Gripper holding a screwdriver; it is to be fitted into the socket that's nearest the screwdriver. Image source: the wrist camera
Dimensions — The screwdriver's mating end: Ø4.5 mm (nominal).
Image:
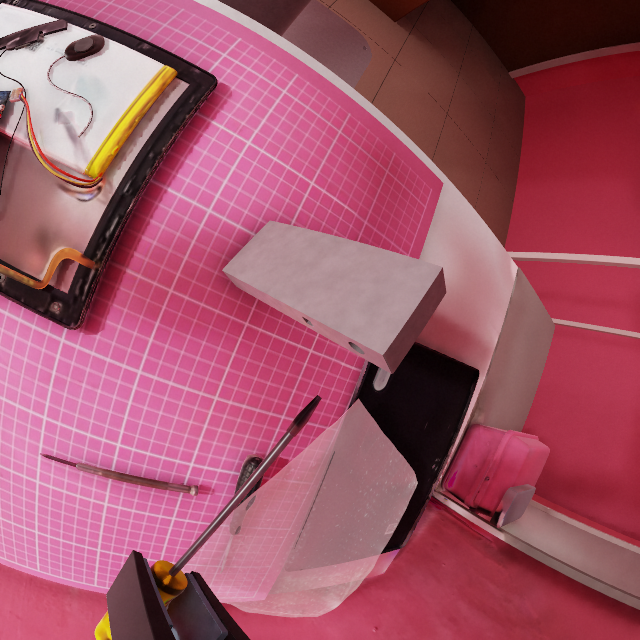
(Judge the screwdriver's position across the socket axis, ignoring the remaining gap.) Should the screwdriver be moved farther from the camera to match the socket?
Yes
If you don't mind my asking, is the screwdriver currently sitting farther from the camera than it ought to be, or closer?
closer
